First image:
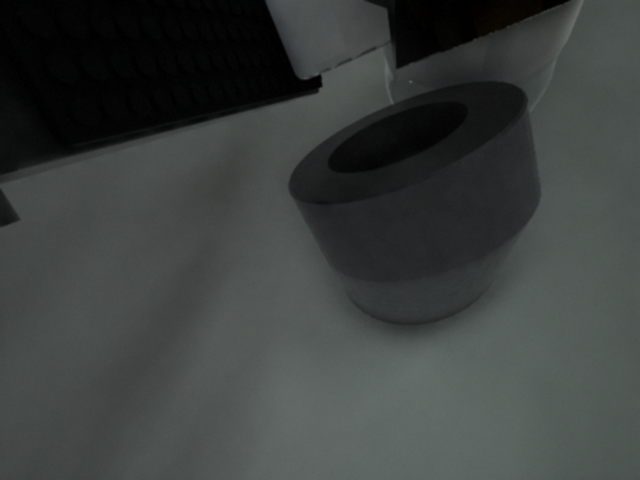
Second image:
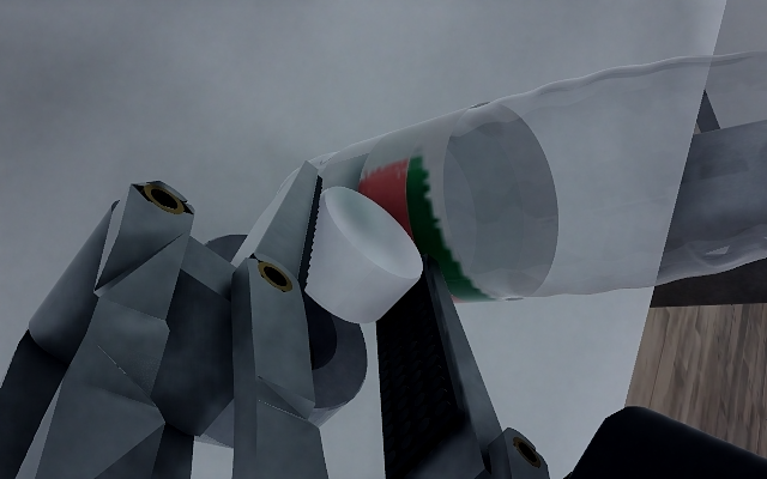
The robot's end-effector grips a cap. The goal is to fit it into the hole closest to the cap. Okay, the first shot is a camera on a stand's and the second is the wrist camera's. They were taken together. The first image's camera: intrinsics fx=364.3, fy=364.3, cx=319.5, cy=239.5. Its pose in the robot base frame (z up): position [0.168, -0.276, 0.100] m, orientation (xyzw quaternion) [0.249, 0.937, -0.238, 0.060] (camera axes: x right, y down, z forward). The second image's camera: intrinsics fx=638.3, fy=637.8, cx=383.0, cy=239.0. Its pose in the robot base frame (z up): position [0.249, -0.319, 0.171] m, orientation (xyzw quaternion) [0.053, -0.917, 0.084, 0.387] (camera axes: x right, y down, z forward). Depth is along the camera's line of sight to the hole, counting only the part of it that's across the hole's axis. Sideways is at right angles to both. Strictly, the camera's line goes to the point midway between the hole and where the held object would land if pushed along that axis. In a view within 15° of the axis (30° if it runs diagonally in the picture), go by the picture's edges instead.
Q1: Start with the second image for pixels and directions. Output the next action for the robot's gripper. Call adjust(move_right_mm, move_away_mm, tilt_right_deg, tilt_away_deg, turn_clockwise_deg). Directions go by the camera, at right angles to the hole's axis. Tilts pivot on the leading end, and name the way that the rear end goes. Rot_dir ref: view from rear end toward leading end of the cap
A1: adjust(-2.1, 2.0, 1, -5, 0)

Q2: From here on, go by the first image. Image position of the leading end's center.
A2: [367, 51]

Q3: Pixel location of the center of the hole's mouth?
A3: [392, 135]

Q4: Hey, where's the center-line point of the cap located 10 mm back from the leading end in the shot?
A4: [351, 2]

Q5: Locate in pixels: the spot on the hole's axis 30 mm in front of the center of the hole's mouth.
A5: [348, 9]

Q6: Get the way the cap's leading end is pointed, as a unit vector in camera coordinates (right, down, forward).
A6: [0.38, 0.83, 0.40]

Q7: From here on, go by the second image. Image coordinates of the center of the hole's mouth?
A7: [285, 314]

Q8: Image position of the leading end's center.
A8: [331, 278]

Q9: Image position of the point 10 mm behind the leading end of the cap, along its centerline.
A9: [355, 253]

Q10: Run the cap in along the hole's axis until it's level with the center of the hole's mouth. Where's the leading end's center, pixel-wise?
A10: [287, 323]

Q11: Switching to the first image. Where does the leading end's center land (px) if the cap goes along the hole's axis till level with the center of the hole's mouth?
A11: [396, 137]

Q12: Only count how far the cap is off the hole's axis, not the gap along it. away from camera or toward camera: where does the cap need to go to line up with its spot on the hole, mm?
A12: away from camera, 3 mm

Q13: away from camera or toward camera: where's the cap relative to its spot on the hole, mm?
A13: toward camera, 3 mm

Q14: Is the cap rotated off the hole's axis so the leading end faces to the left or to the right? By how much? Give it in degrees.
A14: 1° left
